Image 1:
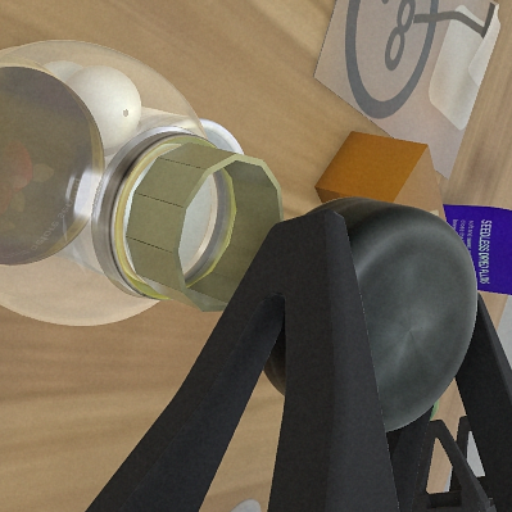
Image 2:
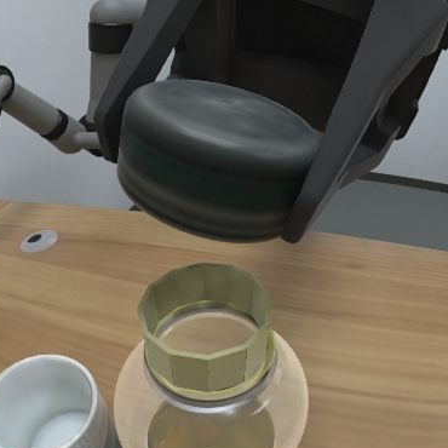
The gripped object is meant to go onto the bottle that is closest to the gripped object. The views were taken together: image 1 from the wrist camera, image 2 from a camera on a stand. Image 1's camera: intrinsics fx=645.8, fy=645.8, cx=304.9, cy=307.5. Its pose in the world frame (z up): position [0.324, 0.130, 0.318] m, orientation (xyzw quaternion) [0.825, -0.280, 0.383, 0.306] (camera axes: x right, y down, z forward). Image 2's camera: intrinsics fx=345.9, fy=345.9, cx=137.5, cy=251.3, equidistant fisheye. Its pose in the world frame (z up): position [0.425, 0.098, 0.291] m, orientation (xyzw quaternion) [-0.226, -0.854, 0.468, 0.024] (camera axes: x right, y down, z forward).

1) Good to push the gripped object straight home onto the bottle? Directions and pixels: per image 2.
No. Swing the gripped object's tail end 17 degrees left and 7 degrees away from the camera, pivoting on its leading end. Move the gripped object 3 mm left and 6 mm toward the camera. Then guide it straight on.
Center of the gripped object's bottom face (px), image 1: [342, 304]
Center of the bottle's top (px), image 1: [233, 235]
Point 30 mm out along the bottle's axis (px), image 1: [347, 271]
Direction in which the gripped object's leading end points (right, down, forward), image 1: [-0.60, -0.24, 0.76]
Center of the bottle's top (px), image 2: [205, 304]
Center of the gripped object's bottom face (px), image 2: [211, 181]
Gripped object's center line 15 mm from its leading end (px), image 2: [227, 119]
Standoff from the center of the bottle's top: 32 mm
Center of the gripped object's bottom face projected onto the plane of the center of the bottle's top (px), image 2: [217, 289]
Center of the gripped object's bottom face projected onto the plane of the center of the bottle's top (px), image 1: [221, 263]
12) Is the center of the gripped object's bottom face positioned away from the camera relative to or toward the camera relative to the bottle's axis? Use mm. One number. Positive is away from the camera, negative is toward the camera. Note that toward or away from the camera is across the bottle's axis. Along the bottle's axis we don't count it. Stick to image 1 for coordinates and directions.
-1
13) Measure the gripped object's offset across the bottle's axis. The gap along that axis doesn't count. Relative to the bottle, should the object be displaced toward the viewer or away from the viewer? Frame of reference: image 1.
Away from the viewer
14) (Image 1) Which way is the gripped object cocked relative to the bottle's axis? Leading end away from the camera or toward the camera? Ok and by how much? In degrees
Away, 18 degrees
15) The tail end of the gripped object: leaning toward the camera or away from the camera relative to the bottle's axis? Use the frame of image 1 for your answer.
Toward
